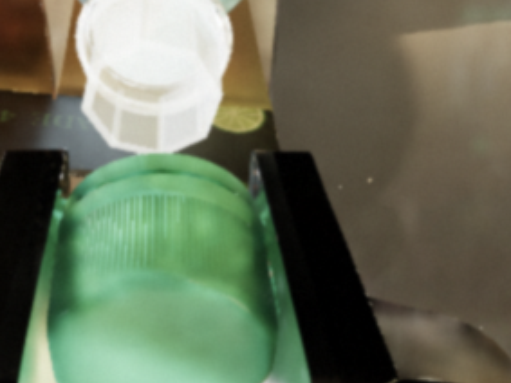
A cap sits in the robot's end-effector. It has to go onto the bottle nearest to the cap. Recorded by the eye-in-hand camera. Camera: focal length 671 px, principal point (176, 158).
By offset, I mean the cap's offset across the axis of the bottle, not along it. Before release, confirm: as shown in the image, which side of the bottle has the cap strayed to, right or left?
Right
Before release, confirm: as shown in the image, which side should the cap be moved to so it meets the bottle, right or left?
Left
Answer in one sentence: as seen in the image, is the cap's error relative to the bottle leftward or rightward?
Its error is rightward.
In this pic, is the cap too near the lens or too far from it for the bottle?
Too far
